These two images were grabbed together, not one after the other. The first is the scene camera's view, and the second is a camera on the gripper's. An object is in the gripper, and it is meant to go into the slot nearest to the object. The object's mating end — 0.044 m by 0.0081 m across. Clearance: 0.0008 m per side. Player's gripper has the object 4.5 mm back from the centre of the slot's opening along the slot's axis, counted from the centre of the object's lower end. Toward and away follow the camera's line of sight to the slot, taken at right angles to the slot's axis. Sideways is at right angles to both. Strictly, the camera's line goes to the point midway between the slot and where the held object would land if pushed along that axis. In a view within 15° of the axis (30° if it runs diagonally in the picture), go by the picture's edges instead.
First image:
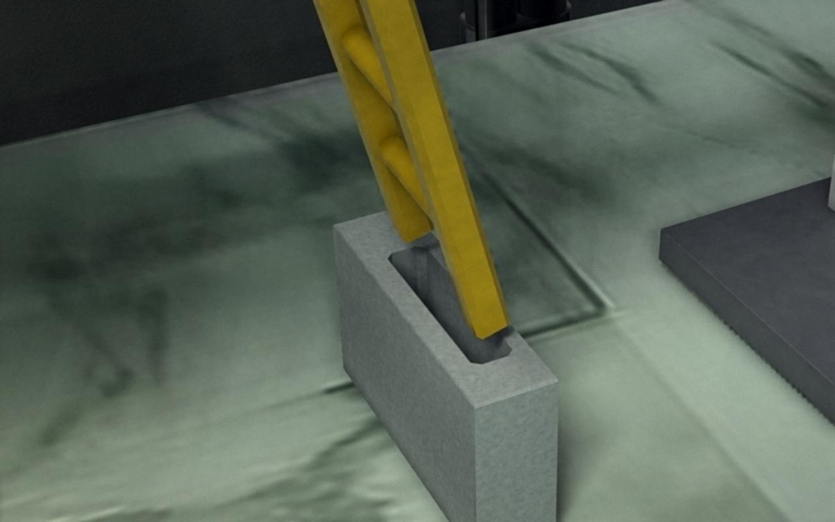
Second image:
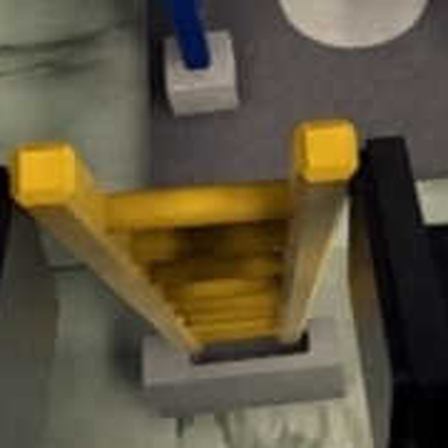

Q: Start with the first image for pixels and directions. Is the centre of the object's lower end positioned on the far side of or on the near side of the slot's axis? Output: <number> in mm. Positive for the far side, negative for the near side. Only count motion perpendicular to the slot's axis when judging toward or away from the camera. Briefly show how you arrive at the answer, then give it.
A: The first image: bottom at (451, 276), slot at (447, 302)
The second image: bottom at (240, 338), slot at (248, 347)
Let g be the gap along the axis, d the offset away from the first image's camera, and s the offset to the right in the first image
s ≈ 1.0 mm
In the first image it looks 5.6 mm out along the axis: 0.81 g + 0.59 d = 5.6
In the second image it looks -2.0 mm across the axis (right is positive): -0.78 d + 0.63 s = -2.0
Solving: g = 4.5 mm, d = 3.4 mm
Final answer: 3.4

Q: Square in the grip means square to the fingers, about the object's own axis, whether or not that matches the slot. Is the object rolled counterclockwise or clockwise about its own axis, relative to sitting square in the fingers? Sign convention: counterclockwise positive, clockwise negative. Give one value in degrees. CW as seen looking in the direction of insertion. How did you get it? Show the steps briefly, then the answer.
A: Across its bottom, its midline runs from (435, 284) to (467, 267)
Square in the fingers, that would run from (435, 284) to (467, 267)
So it's rolled about 0°
Final answer: 0

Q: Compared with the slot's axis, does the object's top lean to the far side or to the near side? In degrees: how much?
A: 10° to the near side

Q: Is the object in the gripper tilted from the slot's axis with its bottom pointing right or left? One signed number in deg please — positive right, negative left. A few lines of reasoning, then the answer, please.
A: Bottom at (451, 276)
50 mm back along its center line: (394, 102)
If it were straight, that would be at (445, 71)
The difference has a component of 52.0 px left
At about 5.05 px/mm, that's 52.0 / 5.05 = 10.3 mm
Its top leans asin(10.3 / 50) = 12° that way, so its bottom points right
Final answer: 12
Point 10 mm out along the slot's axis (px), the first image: (446, 264)
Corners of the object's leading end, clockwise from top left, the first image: (392, 229), (423, 213), (514, 327), (481, 345)
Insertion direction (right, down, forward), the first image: [0.03, 0.82, 0.57]
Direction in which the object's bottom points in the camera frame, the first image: [0.24, 0.69, 0.69]
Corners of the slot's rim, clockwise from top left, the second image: (188, 341), (307, 328), (310, 352), (188, 366)
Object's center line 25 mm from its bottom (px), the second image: (238, 331)
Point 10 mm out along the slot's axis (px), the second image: (245, 338)
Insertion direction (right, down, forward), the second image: [0.04, 0.53, 0.85]
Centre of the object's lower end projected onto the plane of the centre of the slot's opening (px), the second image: (241, 342)
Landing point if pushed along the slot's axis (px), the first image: (451, 292)

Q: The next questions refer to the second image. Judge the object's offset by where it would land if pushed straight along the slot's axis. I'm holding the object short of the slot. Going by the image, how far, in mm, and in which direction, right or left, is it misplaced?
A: 2.0 mm, left
